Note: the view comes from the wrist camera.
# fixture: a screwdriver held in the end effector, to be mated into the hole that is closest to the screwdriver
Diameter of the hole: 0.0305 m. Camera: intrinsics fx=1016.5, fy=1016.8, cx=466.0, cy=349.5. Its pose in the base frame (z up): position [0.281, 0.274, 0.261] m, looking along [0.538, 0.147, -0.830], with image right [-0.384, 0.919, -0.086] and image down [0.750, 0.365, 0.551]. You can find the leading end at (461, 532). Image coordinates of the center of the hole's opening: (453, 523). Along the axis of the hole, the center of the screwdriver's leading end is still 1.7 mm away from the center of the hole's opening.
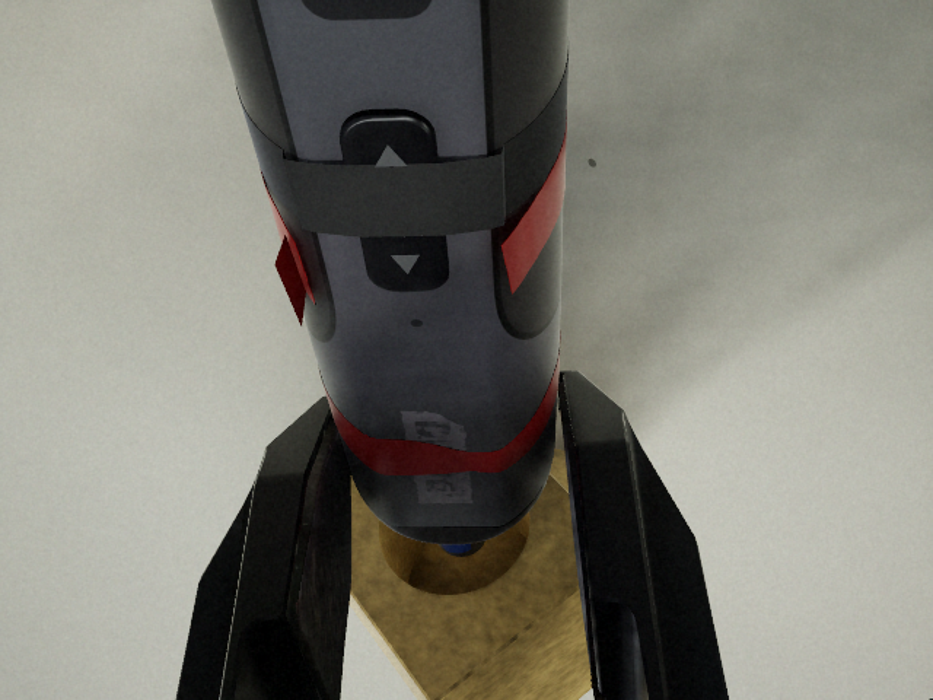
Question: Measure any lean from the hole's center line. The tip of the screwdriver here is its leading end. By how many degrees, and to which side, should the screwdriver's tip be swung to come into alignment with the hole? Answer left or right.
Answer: 6 degrees, right

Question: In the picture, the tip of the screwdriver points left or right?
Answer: left

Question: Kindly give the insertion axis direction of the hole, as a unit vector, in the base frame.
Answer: [0.81, 0.49, -0.32]

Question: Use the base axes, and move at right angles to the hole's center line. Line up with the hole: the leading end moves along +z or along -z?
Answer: -z

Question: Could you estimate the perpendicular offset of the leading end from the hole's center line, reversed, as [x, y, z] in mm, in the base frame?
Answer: [0.2, -2.2, -2.8]

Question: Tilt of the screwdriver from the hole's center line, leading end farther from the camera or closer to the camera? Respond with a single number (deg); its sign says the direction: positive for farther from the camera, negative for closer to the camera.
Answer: 5

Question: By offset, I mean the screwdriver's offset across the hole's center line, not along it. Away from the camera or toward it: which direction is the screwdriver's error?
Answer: Toward the camera.

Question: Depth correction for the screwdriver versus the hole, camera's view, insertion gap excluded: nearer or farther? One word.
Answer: farther

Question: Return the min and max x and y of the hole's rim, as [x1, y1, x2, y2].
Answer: [379, 458, 529, 595]

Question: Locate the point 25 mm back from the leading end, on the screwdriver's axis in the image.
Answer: (454, 471)

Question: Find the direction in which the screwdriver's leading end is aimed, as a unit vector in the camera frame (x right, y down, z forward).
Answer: [0.05, 0.58, 0.82]

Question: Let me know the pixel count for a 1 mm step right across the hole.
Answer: 5.0

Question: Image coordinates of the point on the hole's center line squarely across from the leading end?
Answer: (451, 519)

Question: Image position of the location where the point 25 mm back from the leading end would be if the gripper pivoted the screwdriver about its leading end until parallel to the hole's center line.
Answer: (436, 466)

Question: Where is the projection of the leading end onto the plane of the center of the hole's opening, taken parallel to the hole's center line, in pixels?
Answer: (463, 536)

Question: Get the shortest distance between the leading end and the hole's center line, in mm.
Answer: 4

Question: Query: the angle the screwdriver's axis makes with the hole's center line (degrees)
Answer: 8
